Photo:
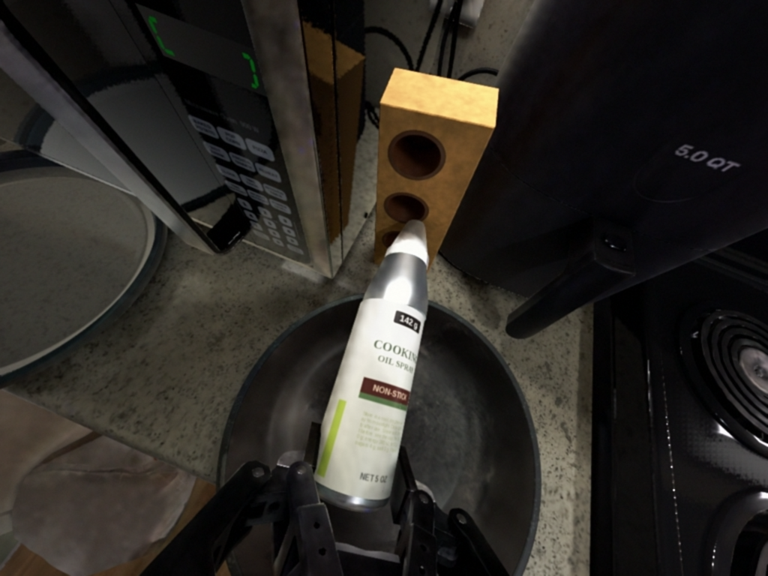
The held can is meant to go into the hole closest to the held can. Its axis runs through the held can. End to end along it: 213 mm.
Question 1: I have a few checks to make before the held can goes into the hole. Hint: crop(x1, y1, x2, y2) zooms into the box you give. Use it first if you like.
crop(310, 170, 530, 390)
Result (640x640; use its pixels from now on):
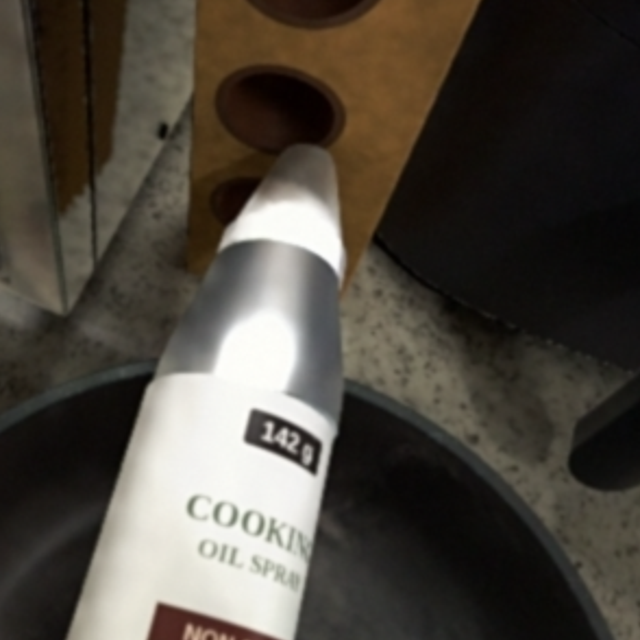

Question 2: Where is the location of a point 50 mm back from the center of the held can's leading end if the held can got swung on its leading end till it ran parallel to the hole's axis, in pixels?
(278, 286)

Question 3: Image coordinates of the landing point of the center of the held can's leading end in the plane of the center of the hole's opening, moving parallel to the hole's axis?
(313, 141)

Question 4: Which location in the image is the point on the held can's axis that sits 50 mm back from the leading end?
(276, 285)

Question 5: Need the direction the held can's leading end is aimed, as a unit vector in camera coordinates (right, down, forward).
[0.25, -0.87, 0.42]

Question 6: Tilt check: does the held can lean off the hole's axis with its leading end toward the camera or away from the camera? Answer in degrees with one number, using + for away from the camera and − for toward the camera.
0

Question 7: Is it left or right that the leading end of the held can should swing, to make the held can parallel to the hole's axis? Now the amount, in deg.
left, 1 deg

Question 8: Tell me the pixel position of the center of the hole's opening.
(279, 113)

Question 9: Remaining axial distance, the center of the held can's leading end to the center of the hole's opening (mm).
7.5 mm

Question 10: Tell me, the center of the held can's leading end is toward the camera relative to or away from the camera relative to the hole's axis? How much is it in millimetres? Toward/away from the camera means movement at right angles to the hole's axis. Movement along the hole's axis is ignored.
away, 8.9 mm
